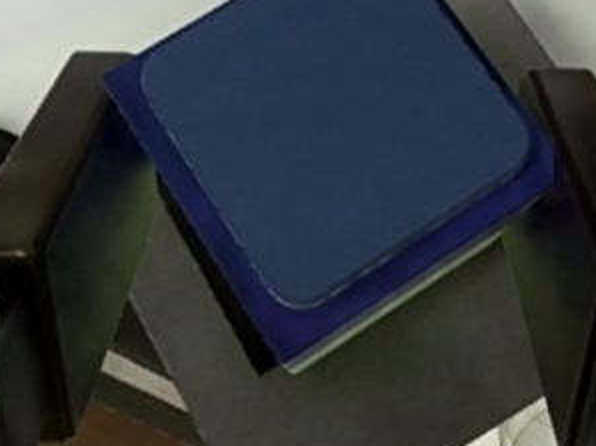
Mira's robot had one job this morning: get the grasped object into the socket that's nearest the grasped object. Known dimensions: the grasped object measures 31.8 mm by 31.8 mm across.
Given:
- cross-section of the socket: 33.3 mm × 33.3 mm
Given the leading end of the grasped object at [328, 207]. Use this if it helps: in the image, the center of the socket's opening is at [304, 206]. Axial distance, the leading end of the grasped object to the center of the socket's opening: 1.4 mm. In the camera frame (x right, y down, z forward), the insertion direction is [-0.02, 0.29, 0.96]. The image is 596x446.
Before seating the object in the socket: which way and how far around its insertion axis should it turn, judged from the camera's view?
clockwise 3°
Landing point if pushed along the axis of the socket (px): [328, 210]
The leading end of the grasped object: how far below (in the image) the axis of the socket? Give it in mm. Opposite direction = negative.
0.6
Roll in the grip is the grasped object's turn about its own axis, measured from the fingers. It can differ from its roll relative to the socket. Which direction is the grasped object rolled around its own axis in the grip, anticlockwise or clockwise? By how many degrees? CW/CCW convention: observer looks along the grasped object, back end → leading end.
Anticlockwise, 35 deg
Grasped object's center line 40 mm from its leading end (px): [333, 117]
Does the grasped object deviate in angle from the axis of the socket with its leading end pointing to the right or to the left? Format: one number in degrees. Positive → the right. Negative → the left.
0
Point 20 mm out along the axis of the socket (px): [303, 161]
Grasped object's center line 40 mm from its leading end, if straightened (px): [337, 96]
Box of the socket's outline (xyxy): [139, 53, 473, 377]
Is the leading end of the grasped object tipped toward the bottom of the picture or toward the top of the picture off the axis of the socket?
Up
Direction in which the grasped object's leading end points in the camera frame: [-0.01, 0.25, 0.97]
